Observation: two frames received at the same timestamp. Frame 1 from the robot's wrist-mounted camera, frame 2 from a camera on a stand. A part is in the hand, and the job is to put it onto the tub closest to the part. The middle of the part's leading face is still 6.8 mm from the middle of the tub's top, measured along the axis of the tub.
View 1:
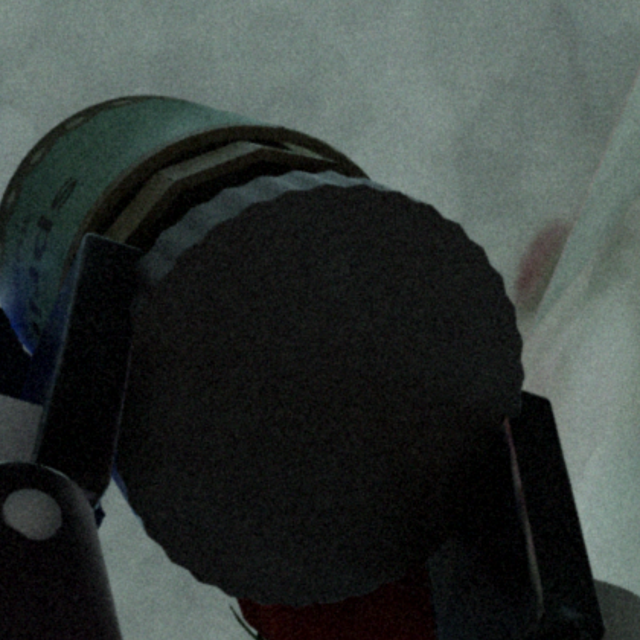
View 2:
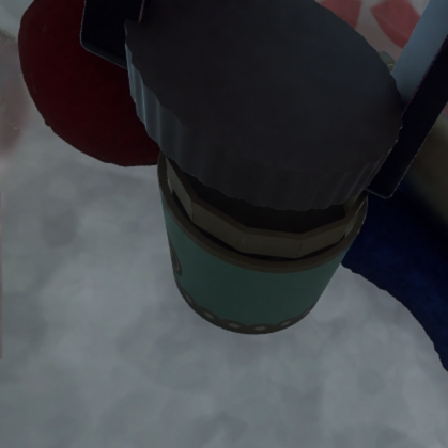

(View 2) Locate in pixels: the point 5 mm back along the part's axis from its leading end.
[276, 87]
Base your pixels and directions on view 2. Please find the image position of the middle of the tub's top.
[276, 153]
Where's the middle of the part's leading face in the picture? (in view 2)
[270, 109]
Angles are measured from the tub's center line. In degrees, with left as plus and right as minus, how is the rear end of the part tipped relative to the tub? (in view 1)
+4°
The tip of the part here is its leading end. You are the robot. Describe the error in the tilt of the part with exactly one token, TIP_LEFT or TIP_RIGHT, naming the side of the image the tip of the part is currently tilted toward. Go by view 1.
TIP_RIGHT
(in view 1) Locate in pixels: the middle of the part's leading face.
[299, 377]
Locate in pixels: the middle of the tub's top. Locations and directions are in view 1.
[268, 325]
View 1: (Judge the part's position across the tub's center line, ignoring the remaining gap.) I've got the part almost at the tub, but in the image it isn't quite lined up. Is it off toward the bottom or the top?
bottom
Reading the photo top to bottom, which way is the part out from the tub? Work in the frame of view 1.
Toward the bottom
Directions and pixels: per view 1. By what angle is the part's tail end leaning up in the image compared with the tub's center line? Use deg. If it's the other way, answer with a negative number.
-1
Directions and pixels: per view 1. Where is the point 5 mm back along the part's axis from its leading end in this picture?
[314, 390]
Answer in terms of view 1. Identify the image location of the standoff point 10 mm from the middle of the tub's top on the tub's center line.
[302, 345]
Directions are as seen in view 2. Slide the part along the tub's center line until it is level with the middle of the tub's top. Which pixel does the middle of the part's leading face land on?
[266, 135]
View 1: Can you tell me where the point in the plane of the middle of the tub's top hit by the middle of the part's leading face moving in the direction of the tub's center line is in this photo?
[276, 362]
